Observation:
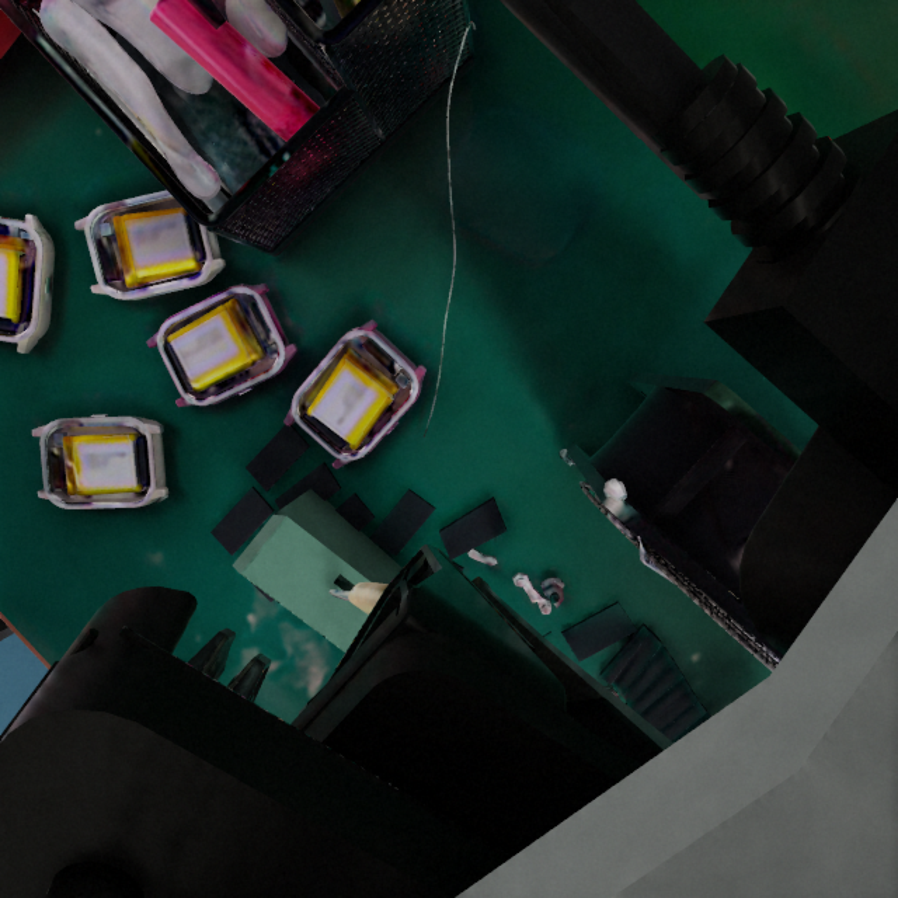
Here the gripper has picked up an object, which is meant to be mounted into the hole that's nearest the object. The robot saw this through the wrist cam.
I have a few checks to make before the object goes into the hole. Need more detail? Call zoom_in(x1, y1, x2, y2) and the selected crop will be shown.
zoom_in(260, 540, 410, 690)
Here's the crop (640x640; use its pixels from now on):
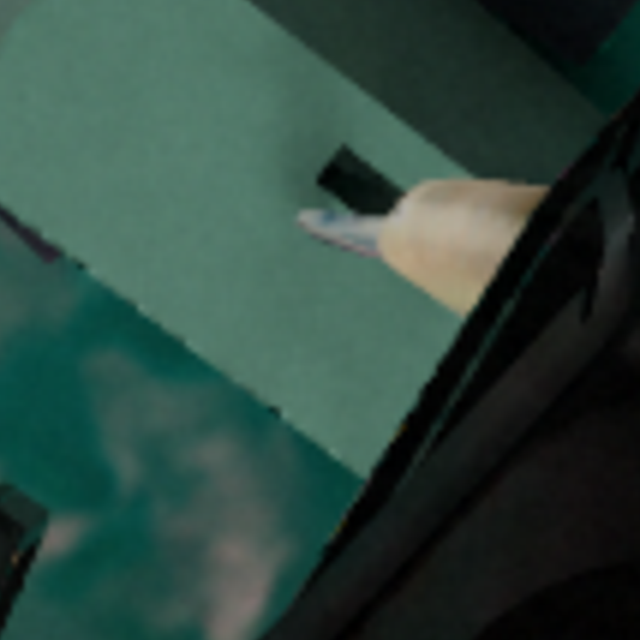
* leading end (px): [314, 227]
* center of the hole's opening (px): [368, 194]
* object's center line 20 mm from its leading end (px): [385, 241]
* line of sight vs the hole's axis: 13°
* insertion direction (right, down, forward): [-0.32, 0.07, 0.94]
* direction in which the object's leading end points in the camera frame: [-0.36, 0.13, 0.92]

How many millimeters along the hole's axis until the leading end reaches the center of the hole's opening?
Can't tell exactly from nearly end-on: roughly 0 to 18 mm. A look from the side would settle it.
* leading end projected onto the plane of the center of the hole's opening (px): [310, 225]

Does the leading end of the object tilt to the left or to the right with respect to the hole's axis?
left

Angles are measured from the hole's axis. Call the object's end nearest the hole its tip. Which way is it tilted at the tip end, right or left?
left

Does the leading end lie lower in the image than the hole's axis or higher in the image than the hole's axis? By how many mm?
2 mm lower

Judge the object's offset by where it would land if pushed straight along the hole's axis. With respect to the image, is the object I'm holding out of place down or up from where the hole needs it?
down

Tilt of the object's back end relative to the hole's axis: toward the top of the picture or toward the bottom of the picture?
up

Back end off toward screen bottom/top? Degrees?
Toward screen top, 3°
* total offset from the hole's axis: 5 mm
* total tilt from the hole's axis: 4°
